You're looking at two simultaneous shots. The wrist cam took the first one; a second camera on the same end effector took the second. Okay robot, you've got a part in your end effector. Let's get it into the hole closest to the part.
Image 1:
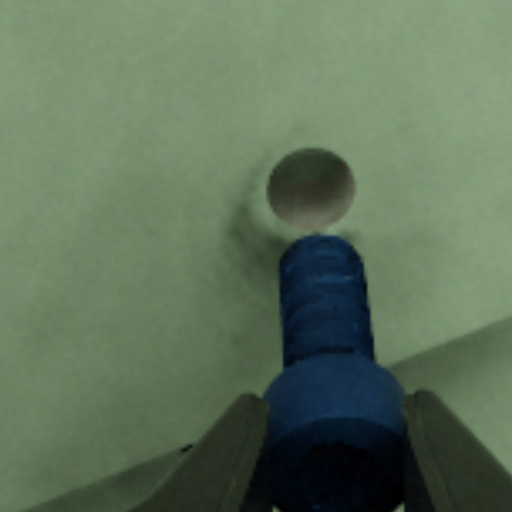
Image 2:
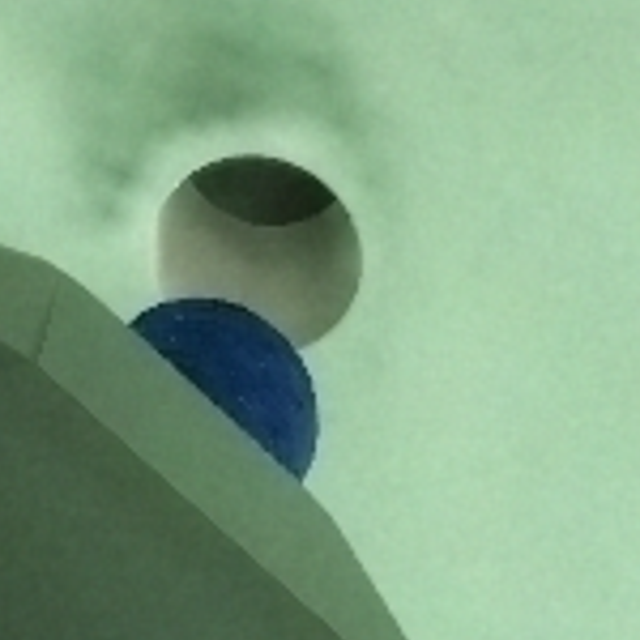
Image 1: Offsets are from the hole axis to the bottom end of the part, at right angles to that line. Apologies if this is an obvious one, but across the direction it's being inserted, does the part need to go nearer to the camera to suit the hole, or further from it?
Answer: nearer

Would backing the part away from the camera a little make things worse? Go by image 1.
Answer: Yes

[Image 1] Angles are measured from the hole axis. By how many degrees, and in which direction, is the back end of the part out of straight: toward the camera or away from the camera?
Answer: 11.4°, away from the camera

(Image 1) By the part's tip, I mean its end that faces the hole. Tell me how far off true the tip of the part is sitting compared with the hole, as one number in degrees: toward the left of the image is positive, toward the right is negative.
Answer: -2.7°

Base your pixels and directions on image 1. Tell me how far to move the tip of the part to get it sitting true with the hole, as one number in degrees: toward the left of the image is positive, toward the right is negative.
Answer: 2.7°
